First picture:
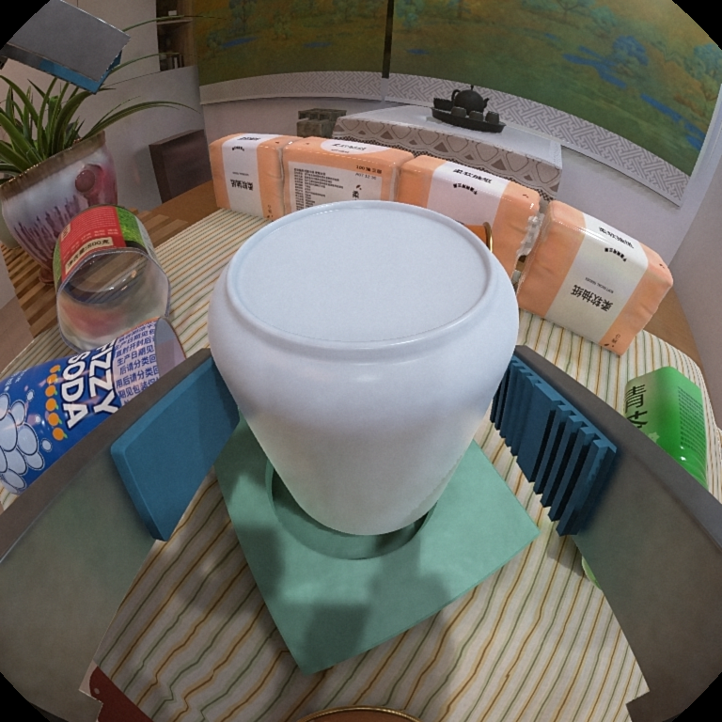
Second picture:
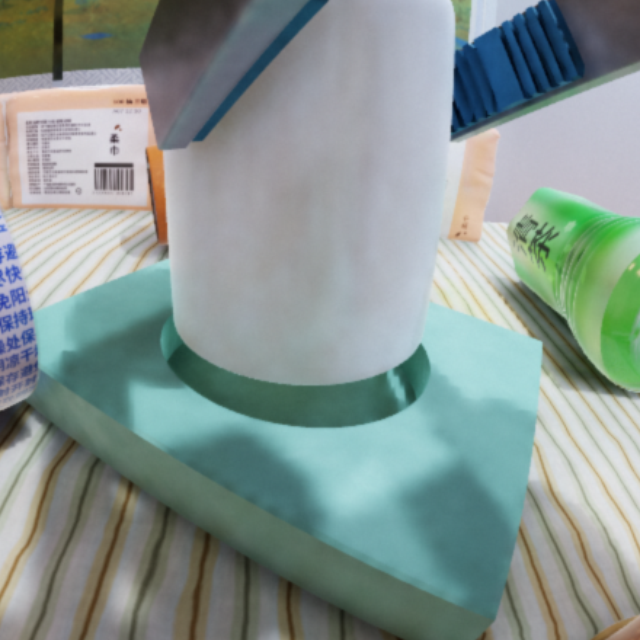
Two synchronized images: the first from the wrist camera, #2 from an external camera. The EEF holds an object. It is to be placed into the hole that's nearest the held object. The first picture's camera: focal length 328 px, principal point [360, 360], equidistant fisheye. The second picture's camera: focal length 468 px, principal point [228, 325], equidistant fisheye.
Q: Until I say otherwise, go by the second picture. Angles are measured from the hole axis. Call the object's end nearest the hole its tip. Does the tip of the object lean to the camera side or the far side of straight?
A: It leans to the far side, by 2°.
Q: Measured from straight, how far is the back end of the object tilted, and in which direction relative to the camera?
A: 2°, toward the camera
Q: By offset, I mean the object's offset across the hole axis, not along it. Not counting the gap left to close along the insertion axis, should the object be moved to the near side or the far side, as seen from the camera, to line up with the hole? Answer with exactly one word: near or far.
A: near
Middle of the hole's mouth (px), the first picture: [353, 471]
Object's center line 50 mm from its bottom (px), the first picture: [364, 384]
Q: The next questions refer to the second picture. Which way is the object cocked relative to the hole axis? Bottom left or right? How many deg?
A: Right, 4°
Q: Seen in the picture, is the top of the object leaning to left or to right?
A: left
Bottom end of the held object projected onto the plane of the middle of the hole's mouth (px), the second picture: [297, 322]
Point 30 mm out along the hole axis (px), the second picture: [311, 238]
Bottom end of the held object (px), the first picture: [366, 451]
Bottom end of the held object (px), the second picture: [299, 311]
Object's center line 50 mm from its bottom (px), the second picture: [305, 143]
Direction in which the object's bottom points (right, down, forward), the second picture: [0.02, 0.87, 0.50]
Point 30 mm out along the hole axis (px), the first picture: [356, 442]
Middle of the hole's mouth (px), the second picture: [298, 338]
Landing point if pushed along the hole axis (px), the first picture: [366, 454]
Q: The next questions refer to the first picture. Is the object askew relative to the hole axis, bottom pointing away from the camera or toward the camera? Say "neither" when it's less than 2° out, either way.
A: neither
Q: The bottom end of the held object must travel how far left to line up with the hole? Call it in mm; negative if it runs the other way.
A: +4
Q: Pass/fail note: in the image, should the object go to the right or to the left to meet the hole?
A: To the left
